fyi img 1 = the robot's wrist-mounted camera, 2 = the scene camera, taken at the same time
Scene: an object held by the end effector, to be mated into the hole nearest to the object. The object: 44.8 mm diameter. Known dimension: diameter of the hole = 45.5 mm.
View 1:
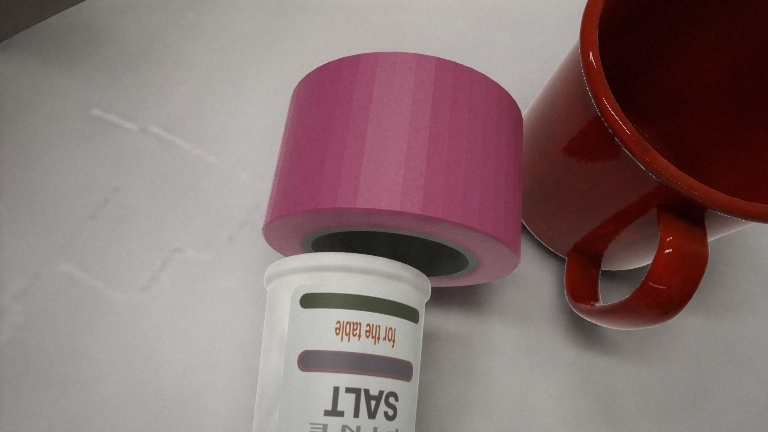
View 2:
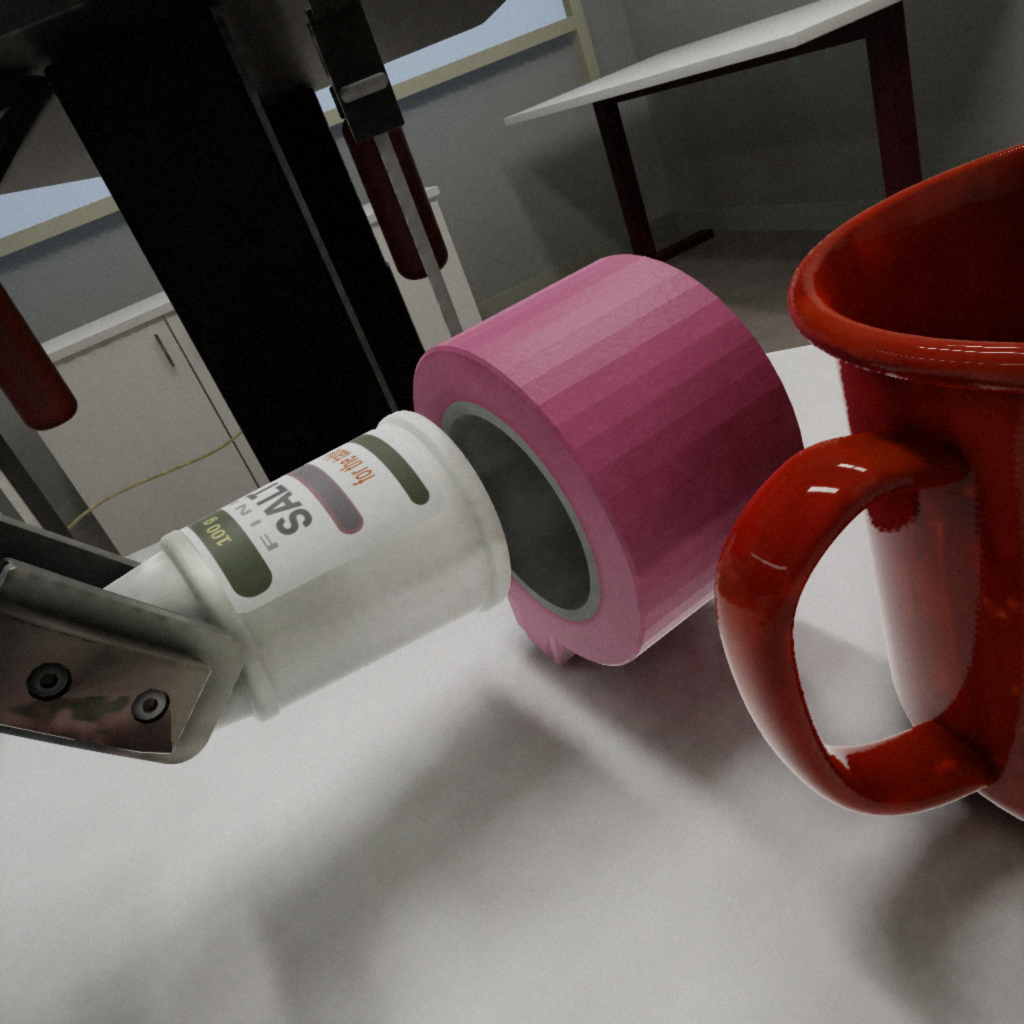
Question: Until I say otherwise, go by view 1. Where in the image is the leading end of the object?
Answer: (349, 278)

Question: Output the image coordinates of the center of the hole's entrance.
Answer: (389, 257)

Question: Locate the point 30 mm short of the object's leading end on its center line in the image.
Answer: (337, 395)

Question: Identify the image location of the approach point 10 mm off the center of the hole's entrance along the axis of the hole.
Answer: (385, 291)

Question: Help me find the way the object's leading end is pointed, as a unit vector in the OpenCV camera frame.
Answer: [0.07, -0.91, 0.42]

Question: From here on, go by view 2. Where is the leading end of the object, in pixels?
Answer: (448, 508)

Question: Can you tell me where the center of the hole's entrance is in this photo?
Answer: (515, 514)

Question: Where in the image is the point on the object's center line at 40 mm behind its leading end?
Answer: (270, 604)

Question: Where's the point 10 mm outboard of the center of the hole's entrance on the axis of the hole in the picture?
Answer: (475, 540)

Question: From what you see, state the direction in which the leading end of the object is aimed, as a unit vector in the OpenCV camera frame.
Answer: [0.79, -0.45, 0.42]

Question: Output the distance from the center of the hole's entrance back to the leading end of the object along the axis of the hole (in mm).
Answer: 8.8 mm

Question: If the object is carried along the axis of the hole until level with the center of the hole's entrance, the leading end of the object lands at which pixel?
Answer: (482, 487)

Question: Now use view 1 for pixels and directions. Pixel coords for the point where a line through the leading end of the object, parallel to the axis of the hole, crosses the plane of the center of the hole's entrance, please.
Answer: (353, 248)

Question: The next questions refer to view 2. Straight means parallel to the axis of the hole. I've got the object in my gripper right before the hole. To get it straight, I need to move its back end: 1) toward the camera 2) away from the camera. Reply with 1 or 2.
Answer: 2

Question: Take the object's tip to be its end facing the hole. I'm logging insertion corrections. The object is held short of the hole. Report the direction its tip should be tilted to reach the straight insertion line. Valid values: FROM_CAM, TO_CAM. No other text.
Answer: TO_CAM

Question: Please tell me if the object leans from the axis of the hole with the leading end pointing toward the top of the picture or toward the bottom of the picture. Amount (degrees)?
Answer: down, 3.1°

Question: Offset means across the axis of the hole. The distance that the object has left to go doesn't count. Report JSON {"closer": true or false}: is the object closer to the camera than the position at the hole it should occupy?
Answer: {"closer": false}

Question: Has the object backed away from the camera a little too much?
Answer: Yes
